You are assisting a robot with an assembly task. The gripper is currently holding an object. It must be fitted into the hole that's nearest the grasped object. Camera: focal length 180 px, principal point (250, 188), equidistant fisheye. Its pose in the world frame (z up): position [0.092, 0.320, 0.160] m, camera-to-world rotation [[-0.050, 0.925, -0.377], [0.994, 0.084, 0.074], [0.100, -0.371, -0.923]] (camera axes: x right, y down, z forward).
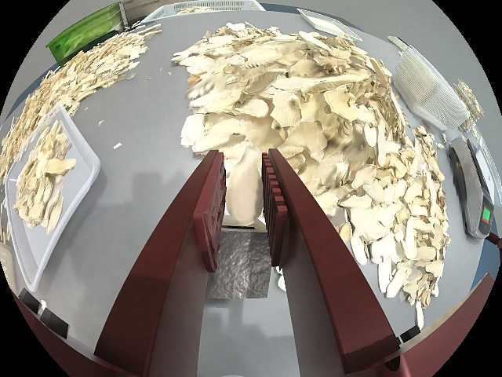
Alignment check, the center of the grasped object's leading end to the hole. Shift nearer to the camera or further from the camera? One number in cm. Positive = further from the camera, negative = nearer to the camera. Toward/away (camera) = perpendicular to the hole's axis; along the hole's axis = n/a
0.58

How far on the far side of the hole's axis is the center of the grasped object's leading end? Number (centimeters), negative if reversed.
-0.58

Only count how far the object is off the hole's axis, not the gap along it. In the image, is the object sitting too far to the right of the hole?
Yes

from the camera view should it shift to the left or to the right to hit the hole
to the left

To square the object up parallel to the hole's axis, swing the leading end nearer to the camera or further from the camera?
Further

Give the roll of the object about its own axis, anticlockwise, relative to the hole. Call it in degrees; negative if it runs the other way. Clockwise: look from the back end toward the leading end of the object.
-3

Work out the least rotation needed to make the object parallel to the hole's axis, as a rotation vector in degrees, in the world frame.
[1, 13, 2]

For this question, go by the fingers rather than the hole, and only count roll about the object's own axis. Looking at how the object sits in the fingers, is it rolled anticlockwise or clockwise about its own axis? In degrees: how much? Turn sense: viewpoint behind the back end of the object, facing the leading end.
7° anticlockwise

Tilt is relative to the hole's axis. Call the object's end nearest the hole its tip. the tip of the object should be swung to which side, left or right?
right

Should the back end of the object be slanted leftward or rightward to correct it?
It should be slanted leftward.

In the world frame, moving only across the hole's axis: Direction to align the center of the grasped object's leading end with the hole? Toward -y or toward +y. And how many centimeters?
0.34 cm -y

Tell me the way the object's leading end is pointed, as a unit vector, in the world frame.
[0.99, -0.03, -0.16]
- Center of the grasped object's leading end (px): (243, 225)
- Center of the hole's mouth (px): (234, 227)
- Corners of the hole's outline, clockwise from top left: (212, 224), (254, 226), (256, 229), (212, 227)
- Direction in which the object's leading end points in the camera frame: [-0.10, 0.97, -0.23]
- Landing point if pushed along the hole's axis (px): (242, 231)
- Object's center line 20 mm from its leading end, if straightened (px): (247, 174)
